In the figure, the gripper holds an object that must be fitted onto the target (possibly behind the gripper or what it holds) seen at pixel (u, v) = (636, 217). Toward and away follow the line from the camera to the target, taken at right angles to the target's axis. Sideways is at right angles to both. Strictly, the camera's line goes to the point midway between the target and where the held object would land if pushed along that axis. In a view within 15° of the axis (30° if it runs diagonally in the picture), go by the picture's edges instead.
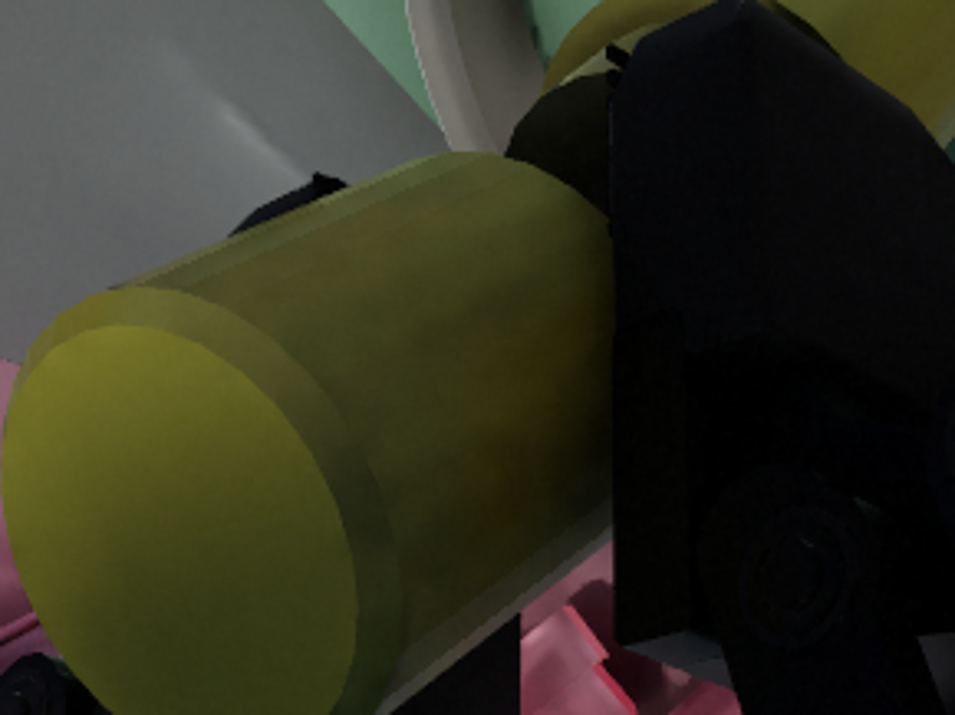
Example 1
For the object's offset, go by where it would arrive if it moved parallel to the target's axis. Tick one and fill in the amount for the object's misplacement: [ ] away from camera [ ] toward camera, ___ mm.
Away from camera, 3.3 mm

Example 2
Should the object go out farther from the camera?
No

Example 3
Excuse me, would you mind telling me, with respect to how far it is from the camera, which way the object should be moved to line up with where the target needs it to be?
Nearer the camera

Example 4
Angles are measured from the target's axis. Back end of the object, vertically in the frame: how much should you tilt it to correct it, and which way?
8°, down
